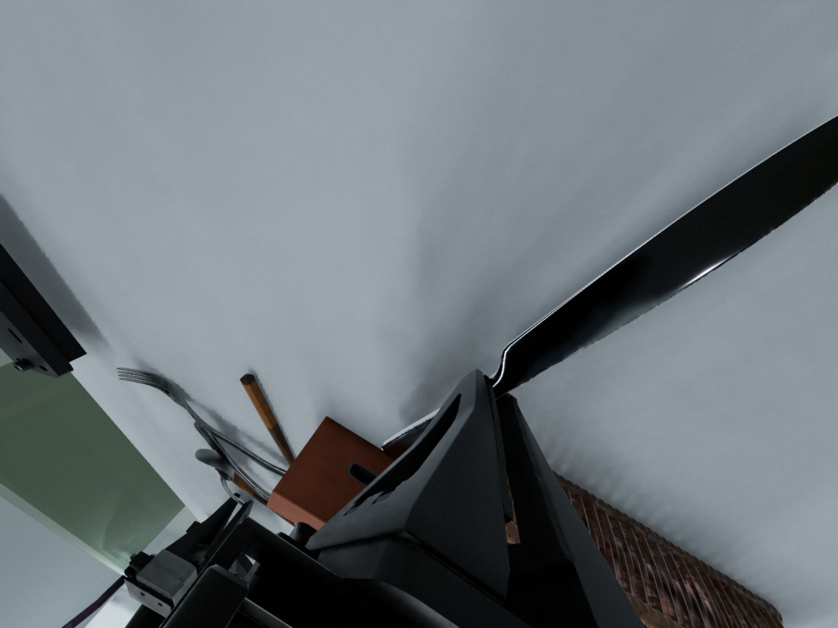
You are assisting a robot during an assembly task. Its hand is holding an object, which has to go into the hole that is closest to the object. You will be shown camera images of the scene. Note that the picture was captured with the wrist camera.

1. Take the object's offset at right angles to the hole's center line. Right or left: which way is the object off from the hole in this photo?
It's off to the right.
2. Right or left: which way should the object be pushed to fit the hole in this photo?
It should be pushed to the left.
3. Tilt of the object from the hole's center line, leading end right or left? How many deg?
5° left
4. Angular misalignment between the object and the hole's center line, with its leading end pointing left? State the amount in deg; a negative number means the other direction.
+5
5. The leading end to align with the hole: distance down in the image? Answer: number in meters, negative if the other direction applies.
+0.0008
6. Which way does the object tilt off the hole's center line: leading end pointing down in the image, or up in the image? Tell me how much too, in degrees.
5° up
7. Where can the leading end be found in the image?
[388, 454]
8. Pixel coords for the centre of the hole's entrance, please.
[363, 475]
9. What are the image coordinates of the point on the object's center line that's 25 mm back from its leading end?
[407, 442]
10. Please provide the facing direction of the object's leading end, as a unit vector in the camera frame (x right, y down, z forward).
[-0.51, 0.60, 0.62]
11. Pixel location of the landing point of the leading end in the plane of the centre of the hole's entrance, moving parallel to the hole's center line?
[369, 475]
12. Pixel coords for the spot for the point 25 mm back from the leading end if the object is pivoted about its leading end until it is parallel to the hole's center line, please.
[404, 438]
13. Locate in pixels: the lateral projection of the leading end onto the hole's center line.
[381, 454]
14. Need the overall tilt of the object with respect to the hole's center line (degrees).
7
